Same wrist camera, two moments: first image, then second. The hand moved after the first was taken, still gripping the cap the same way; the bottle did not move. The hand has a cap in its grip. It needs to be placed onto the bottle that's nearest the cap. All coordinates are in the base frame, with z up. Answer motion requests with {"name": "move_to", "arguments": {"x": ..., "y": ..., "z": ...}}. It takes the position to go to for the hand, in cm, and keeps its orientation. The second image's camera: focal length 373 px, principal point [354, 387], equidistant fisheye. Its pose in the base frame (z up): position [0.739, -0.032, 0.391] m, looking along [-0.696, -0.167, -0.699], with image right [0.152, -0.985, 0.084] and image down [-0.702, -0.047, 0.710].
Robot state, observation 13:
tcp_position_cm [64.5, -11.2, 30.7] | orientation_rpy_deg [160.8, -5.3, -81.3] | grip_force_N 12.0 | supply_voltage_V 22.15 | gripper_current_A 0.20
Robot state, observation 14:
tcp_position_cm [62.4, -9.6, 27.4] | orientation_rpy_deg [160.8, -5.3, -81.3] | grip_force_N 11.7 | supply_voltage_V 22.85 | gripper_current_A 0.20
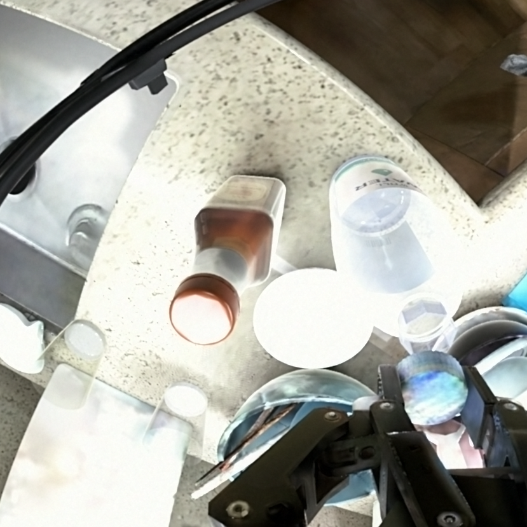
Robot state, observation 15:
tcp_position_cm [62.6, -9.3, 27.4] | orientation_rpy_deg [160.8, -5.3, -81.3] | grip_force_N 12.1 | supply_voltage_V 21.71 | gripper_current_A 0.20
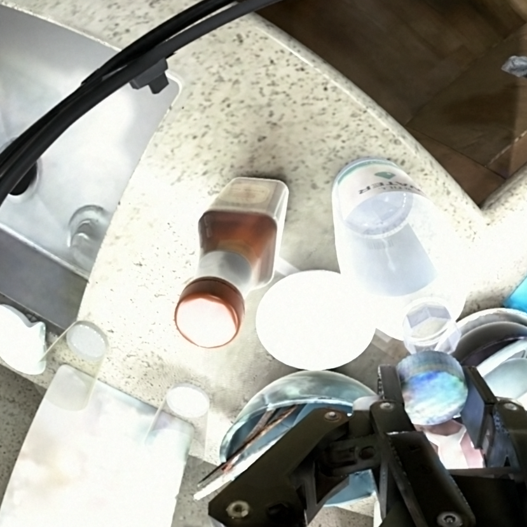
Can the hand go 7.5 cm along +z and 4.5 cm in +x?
{"name": "move_to", "arguments": {"x": 67.1, "y": -9.3, "z": 34.9}}
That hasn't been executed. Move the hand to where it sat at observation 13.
{"name": "move_to", "arguments": {"x": 64.5, "y": -11.2, "z": 30.7}}
